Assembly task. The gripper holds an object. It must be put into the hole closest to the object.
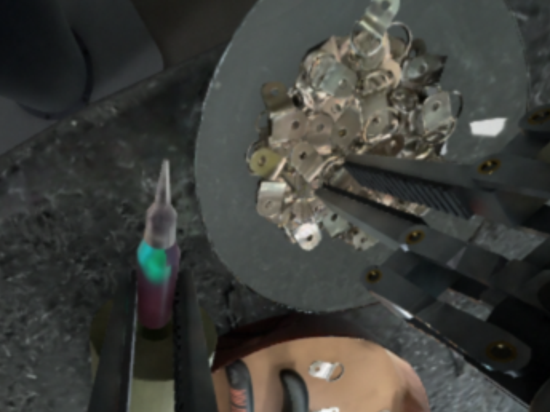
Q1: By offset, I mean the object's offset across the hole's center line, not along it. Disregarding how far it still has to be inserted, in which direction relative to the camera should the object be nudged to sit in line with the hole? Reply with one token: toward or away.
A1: away
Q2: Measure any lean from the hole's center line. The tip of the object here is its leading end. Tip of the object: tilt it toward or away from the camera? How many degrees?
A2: Toward, 12.5°
